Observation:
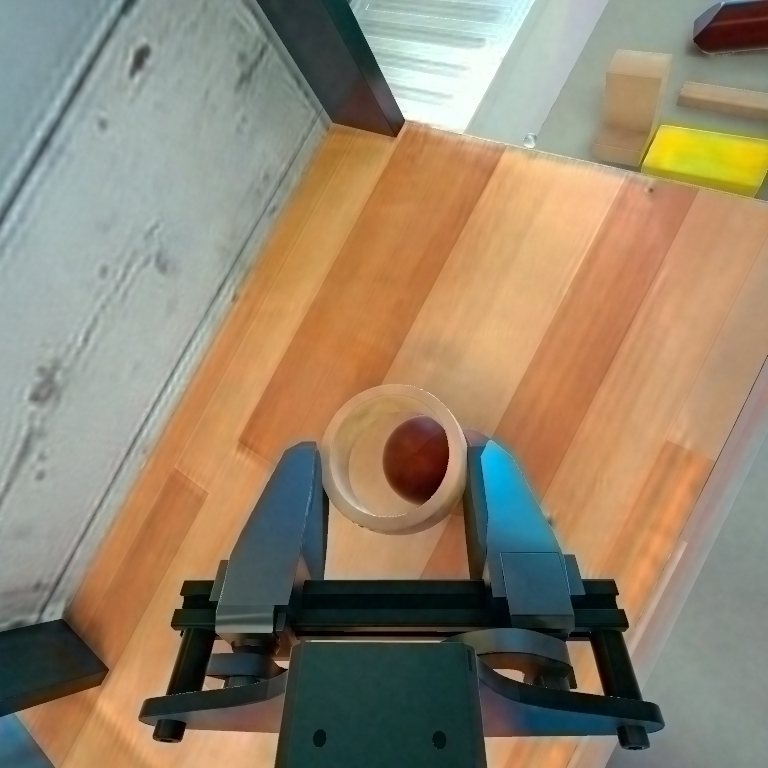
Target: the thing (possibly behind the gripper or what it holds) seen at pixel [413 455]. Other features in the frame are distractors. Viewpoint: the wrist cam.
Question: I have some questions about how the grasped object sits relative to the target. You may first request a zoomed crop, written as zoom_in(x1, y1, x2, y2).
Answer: zoom_in(260, 350, 500, 590)
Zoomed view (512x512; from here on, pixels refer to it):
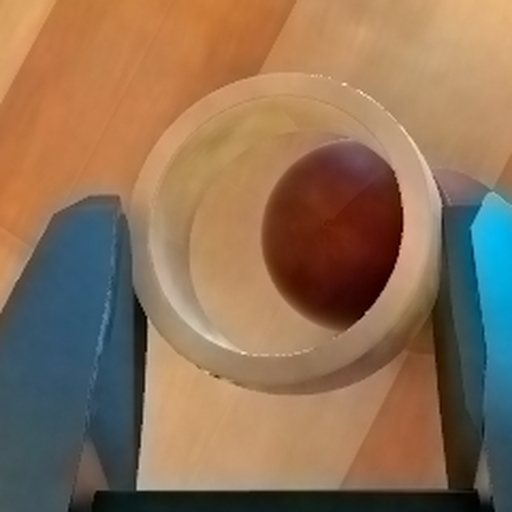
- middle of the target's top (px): (327, 225)
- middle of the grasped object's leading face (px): (301, 244)
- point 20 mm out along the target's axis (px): (281, 210)
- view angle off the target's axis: 18°
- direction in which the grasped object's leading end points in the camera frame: [0.28, 0.35, 0.90]
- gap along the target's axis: 3.8 mm
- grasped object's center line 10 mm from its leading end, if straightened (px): (277, 238)
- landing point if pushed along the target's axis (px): (309, 246)
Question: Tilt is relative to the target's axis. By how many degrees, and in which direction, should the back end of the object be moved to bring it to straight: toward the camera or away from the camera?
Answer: 2°, away from the camera
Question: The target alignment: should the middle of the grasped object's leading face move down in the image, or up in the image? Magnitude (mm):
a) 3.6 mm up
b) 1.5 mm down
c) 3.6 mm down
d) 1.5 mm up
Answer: a
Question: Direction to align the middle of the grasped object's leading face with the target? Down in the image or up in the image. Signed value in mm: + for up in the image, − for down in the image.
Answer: 3.6
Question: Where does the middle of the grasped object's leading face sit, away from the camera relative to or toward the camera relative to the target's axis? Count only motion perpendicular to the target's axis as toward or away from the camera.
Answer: away
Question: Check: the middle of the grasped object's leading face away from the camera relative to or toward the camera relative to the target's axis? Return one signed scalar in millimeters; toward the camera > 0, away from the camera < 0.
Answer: -1.8
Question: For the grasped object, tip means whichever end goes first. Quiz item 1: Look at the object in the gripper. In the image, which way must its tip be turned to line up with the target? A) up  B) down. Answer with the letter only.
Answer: A
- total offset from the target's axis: 4.0 mm
